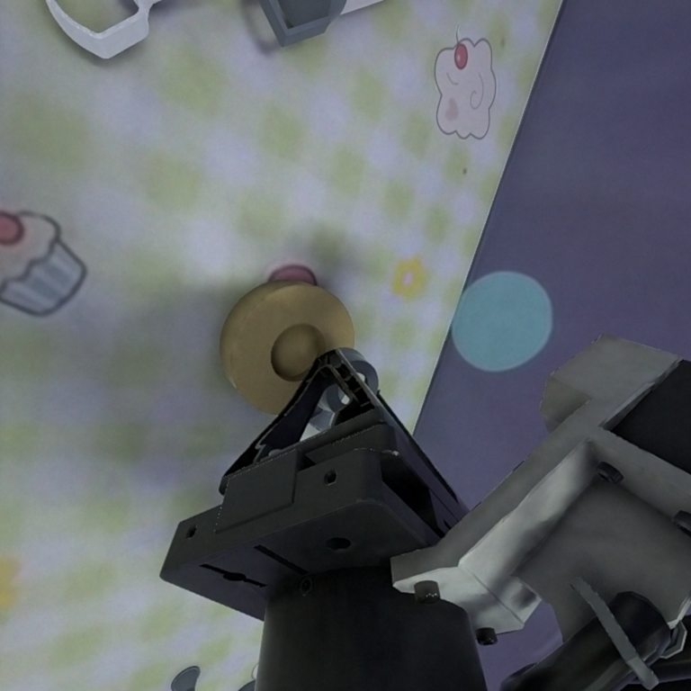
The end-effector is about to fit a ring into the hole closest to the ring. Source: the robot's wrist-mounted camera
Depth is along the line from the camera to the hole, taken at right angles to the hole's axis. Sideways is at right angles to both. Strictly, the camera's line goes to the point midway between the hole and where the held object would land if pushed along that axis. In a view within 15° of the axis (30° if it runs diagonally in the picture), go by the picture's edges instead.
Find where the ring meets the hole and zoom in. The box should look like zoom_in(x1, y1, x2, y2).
zoom_in(230, 320, 400, 490)
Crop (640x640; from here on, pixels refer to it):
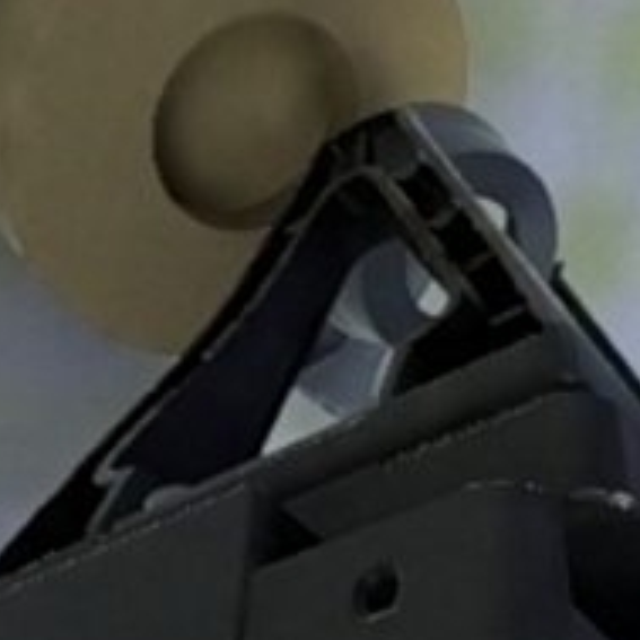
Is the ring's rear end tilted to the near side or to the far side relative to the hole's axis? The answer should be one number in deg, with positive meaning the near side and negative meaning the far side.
+7
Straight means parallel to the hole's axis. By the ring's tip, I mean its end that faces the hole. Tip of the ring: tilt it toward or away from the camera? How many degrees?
Toward, 7°
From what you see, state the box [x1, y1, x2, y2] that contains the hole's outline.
[151, 11, 359, 231]
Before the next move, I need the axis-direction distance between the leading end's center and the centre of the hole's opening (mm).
36.2
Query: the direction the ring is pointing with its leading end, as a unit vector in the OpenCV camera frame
[-0.48, -0.25, 0.84]
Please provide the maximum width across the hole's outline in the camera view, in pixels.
232
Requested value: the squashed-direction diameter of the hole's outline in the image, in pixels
194
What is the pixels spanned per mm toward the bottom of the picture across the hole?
6.2
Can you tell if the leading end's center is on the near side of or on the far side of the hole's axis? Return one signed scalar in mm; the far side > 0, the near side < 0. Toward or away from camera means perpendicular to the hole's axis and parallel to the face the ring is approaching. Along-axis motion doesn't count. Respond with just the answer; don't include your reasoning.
+7.1
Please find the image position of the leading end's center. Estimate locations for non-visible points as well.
x=411, y=222
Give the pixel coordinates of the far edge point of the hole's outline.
x=337, y=174
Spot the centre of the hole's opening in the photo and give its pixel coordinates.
x=260, y=123
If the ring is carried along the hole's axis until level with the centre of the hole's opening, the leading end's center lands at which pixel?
x=291, y=142
